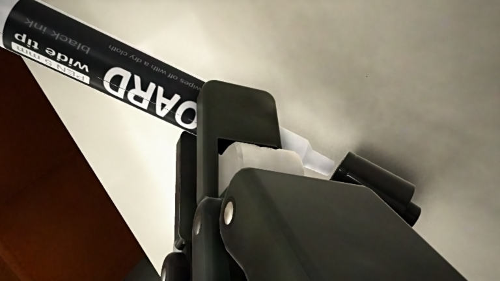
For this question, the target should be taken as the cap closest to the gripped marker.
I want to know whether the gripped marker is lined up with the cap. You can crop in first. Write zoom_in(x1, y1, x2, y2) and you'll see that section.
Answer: zoom_in(270, 120, 370, 220)
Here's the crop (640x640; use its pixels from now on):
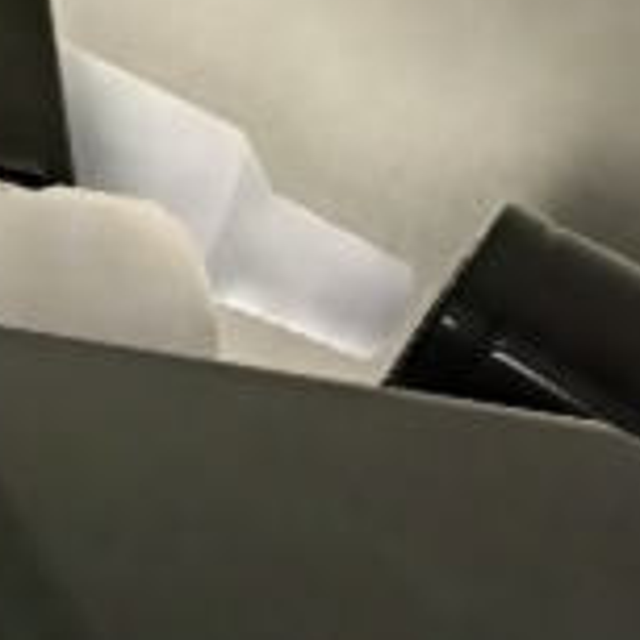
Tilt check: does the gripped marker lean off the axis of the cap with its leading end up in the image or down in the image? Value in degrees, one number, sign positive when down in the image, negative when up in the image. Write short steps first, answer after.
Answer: Leading end at [402, 319]
10 mm back along its center line: [228, 238]
If it were straight, that would be at [233, 213]
The difference has a component of 24.1 px down in the image
At about 19.8 px/mm, that's 24.1 / 19.8 = 1.2 mm
Its back end leans asin(1.2 / 10) = 7° that way, so its leading end points up in the image
So: -7
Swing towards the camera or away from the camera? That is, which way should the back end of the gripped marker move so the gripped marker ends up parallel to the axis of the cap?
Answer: away
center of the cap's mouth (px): [422, 324]
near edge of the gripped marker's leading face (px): [419, 328]
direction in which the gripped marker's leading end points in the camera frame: [0.90, 0.42, 0.15]
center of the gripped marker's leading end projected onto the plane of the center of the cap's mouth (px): [419, 330]
